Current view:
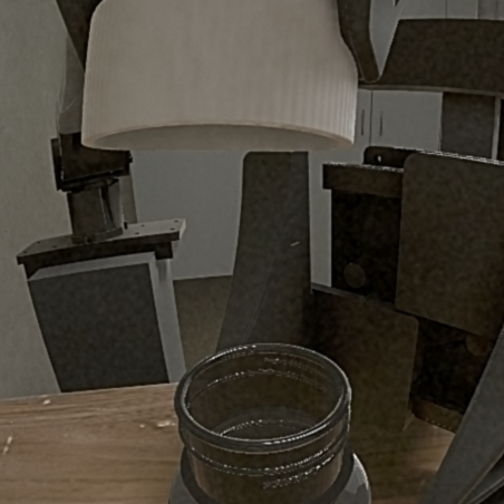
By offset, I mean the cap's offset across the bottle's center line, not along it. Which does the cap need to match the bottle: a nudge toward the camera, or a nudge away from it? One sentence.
It needs a nudge away from the camera.
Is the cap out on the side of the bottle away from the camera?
No
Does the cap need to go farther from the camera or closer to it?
Farther from the camera, by 2 mm.
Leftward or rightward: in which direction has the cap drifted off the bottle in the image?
Leftward
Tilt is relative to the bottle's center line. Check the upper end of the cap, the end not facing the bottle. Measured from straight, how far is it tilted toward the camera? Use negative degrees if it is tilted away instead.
-8°
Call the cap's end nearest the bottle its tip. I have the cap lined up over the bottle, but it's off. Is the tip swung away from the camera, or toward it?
Toward the camera.
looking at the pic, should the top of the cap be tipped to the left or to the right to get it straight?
left
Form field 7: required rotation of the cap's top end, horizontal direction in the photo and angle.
Left, 4°
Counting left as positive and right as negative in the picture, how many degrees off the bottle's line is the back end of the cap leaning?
-4°
